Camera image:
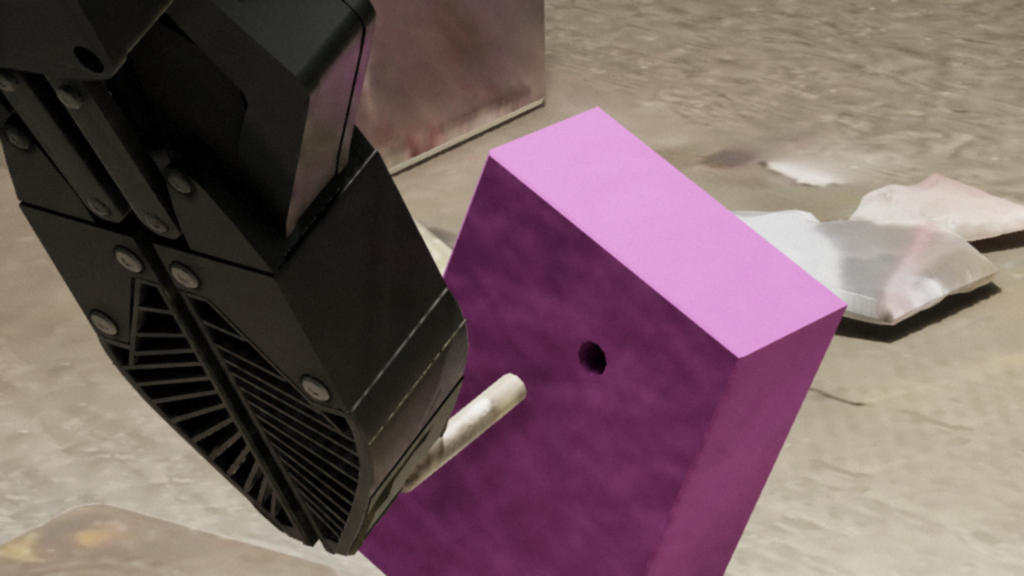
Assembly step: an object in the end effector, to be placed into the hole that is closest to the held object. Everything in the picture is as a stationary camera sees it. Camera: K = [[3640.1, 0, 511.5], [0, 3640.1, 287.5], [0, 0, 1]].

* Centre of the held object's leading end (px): [514, 386]
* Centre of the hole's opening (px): [592, 358]
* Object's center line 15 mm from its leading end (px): [455, 433]
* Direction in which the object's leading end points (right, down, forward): [0.61, -0.47, 0.63]
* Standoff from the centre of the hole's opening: 1.66 cm
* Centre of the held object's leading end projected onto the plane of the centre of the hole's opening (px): [581, 355]
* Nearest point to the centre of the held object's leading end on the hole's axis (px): [525, 390]

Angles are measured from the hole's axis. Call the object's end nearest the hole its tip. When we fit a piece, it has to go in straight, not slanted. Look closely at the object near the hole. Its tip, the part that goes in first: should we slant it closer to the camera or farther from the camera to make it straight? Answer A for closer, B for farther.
B

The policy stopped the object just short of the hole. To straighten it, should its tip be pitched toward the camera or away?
Its tip should be pitched away from the camera.

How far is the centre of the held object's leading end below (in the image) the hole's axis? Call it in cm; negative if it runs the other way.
-0.13

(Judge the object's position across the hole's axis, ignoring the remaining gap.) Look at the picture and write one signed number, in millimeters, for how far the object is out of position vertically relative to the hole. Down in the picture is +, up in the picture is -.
-1.3 mm

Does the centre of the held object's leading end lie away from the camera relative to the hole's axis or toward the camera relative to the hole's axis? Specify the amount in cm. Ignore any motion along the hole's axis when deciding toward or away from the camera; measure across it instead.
0.20 cm away

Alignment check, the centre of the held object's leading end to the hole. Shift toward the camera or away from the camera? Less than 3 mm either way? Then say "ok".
ok
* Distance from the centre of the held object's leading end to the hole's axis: 0.24 cm
